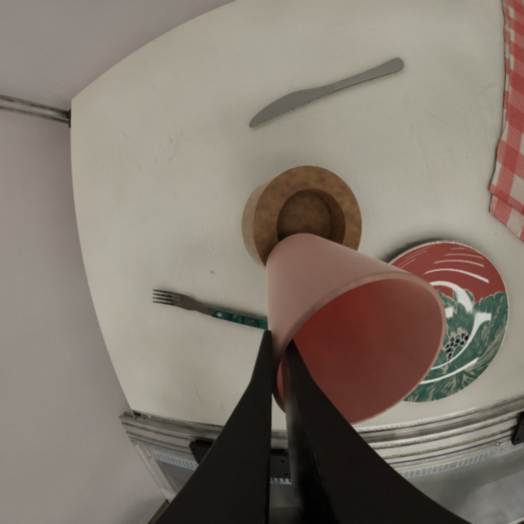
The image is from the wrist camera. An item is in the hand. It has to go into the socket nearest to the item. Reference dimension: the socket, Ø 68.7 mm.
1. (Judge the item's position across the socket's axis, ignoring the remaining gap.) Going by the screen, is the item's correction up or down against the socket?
The correction is up on the screen.
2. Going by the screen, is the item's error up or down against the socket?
The error is down on the screen.
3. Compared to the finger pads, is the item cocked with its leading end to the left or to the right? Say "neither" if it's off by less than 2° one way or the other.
left
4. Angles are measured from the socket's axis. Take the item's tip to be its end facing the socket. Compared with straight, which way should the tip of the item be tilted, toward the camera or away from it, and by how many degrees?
Toward the camera, 9°
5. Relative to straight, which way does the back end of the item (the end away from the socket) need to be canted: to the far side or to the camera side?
Far side
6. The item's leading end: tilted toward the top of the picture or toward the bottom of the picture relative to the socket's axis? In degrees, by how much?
11° up
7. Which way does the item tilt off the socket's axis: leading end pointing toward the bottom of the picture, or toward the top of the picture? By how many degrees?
11° up
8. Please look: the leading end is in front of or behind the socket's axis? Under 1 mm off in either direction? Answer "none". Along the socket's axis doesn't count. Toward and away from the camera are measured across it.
in front
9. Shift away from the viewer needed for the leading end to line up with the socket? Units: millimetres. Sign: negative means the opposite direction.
+6.4
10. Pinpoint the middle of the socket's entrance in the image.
[313, 227]
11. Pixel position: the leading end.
[301, 268]
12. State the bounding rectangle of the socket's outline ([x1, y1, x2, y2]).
[276, 188, 345, 266]
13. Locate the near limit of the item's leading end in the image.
[267, 259]
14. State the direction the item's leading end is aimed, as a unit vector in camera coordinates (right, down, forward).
[-0.11, -0.32, 0.94]
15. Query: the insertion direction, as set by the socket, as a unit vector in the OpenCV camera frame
[-0.30, -0.16, 0.94]
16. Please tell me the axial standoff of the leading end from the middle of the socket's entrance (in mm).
7.5
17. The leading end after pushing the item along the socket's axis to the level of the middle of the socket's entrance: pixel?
[297, 266]
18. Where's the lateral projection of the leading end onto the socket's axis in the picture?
[317, 227]
